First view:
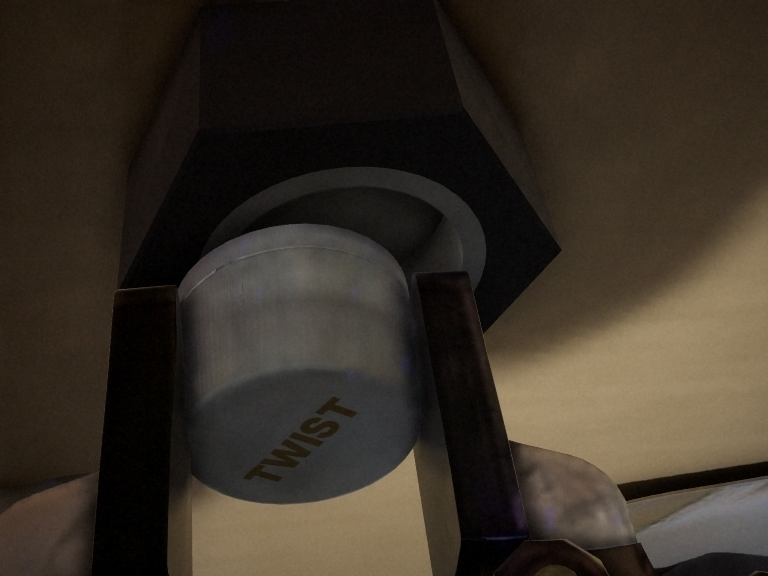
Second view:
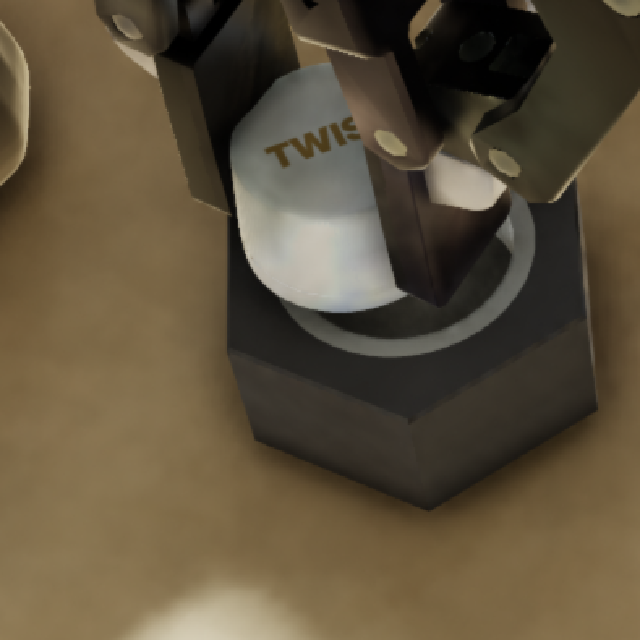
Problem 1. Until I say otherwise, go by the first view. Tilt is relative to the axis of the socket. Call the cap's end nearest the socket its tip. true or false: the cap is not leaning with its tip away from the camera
false
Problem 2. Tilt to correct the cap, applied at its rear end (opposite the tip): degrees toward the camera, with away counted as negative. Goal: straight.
-2°
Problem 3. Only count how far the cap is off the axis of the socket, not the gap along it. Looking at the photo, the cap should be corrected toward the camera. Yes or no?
Yes
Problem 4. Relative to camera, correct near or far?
Near
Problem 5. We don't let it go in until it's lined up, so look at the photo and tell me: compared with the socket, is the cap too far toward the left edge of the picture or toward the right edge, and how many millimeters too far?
Toward the left edge, 7.4 mm
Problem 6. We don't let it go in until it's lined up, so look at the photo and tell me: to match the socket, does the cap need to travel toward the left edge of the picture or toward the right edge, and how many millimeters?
Toward the right edge, 7.4 mm
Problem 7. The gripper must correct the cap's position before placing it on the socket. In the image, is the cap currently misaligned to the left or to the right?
To the left
